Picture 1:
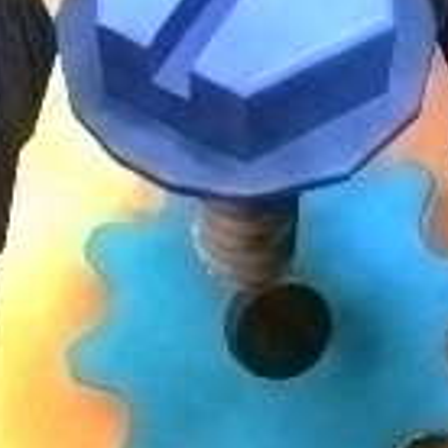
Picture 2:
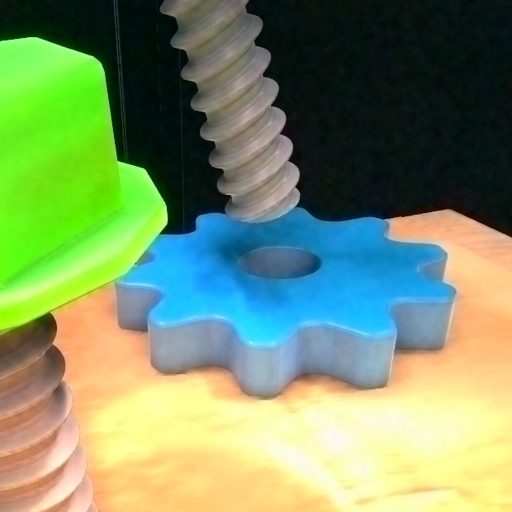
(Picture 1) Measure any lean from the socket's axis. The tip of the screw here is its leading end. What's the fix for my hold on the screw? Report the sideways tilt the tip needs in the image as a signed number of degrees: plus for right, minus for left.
9.2°
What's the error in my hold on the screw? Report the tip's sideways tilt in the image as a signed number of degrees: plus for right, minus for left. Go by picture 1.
-9.2°
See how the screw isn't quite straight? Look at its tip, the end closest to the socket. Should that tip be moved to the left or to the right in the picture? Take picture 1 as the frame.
Right
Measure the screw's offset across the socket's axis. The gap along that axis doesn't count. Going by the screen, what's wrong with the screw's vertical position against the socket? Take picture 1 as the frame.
It's high
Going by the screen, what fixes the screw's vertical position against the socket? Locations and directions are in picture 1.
Bring it lower
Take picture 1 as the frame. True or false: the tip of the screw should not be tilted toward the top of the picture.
False
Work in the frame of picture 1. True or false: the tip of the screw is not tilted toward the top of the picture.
True
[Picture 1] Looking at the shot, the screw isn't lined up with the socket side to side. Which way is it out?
Left
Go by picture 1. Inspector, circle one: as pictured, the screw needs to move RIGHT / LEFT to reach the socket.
Right
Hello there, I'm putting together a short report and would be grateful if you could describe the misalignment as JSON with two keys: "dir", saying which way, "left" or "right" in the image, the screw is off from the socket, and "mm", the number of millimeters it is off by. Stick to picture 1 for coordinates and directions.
{"dir": "left", "mm": 1.7}
